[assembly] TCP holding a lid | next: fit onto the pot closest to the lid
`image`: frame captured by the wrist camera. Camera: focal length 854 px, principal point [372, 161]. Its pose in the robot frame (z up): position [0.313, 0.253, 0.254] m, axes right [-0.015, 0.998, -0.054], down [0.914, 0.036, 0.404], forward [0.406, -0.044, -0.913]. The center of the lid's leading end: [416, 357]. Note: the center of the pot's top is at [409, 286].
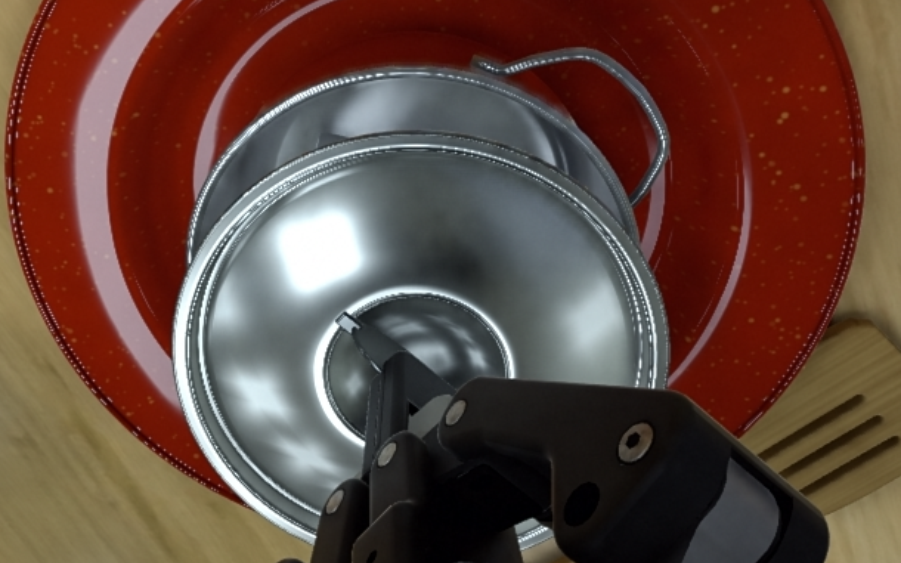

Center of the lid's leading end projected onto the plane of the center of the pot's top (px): [417, 320]
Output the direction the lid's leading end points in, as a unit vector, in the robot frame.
[0.10, 0.00, -1.00]
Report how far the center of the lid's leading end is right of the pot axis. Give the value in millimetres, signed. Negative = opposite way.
2
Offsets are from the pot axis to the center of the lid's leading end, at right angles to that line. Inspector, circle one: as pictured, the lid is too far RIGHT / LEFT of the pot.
Right
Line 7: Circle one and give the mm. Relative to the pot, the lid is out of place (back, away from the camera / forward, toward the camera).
Back, away from the camera, 11 mm
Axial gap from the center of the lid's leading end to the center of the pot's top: 16 mm
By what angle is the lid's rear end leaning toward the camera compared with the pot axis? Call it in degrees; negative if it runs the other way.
6
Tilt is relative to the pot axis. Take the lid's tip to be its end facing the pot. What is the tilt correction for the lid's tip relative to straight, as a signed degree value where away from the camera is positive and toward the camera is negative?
-6°
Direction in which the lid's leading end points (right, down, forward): [0.05, -0.31, 0.95]
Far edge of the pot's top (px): [407, 463]
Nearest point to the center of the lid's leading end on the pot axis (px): [409, 322]
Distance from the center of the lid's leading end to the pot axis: 11 mm
